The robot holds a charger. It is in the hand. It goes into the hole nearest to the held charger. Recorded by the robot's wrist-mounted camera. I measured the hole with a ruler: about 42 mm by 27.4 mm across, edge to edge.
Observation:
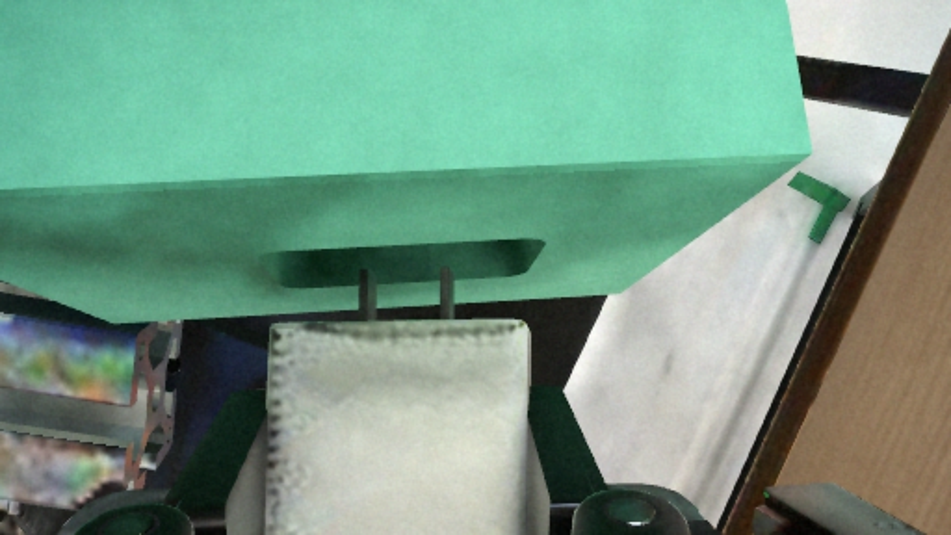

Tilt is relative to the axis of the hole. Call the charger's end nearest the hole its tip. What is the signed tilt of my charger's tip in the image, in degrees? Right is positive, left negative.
4°
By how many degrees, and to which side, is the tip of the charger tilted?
4° to the right
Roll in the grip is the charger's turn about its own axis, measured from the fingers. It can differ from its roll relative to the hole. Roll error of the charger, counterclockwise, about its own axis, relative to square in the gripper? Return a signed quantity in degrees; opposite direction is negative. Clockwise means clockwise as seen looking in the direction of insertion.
11
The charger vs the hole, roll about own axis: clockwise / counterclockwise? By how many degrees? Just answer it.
11 degrees counterclockwise
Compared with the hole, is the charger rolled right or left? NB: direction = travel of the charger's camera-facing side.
left
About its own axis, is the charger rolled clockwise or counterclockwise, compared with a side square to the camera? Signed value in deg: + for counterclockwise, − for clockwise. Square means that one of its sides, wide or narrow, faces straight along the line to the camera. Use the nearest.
12
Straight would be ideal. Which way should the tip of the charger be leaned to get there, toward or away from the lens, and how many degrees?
Away from the lens, 3°
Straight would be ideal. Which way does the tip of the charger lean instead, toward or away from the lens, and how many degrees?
Toward the lens, 3°
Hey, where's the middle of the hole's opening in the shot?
(404, 265)
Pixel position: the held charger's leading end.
(407, 270)
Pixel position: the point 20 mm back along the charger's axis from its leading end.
(406, 399)
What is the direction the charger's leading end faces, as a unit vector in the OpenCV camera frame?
[0.00, -0.99, 0.17]
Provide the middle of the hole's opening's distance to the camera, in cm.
12.4 cm
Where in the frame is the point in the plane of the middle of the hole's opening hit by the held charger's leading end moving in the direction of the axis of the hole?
(407, 265)
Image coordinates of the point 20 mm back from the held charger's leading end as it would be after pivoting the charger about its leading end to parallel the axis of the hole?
(414, 398)
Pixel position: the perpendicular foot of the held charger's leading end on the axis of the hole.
(405, 271)
